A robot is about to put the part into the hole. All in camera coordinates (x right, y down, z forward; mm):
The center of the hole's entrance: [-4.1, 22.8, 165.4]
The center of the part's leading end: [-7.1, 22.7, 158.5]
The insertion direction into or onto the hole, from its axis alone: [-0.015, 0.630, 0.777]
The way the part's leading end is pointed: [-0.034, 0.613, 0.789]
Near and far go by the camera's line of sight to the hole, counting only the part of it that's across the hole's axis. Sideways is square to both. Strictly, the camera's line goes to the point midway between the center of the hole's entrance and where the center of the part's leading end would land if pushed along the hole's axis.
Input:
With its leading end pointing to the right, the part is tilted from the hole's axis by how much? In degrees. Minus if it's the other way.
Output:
-1

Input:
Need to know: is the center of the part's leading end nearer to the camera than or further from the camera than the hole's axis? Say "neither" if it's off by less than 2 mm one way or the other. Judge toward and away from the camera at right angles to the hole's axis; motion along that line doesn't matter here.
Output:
Nearer

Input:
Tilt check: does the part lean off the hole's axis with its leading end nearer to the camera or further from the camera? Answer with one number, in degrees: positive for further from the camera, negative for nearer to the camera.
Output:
1

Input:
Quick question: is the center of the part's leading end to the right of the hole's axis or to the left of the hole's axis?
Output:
Left
